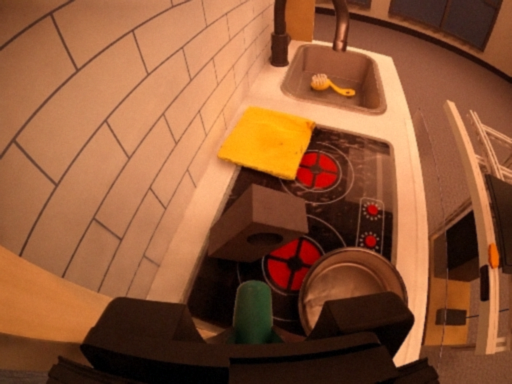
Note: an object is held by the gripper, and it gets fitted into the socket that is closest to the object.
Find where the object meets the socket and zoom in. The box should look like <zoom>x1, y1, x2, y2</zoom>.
<zoom>130, 214, 300, 384</zoom>
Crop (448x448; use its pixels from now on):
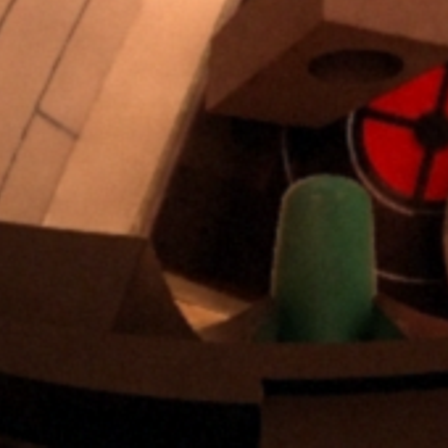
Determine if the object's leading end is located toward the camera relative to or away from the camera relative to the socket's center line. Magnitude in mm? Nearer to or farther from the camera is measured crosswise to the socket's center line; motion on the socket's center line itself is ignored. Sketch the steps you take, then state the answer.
Leading end at (326, 176), socket at (356, 67)
Gap along the axis ≈ 28.3 mm
Pushed straight in, it lands at (325, 74)
Its miss has a component of 6.7 px away from the camera
Scale that way ≈ 1.29 px/mm
Offset = 6.7 / 1.29 = 5.2 mm
Final answer: Away, 5.2 mm
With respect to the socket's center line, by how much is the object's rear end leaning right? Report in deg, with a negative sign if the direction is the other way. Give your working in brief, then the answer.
Leading end at (326, 176)
30 mm back along its center line: (326, 292)
If it were straight, that would be at (327, 292)
The difference has a component of 1.0 px left
At about 4.11 px/mm, that's 1.0 / 4.11 = 0.2 mm
Its rear end leans asin(0.2 / 30) = 0° that way
Final answer: 0
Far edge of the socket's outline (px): (355, 83)
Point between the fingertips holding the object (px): (320, 306)
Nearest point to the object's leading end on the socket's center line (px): (359, 172)
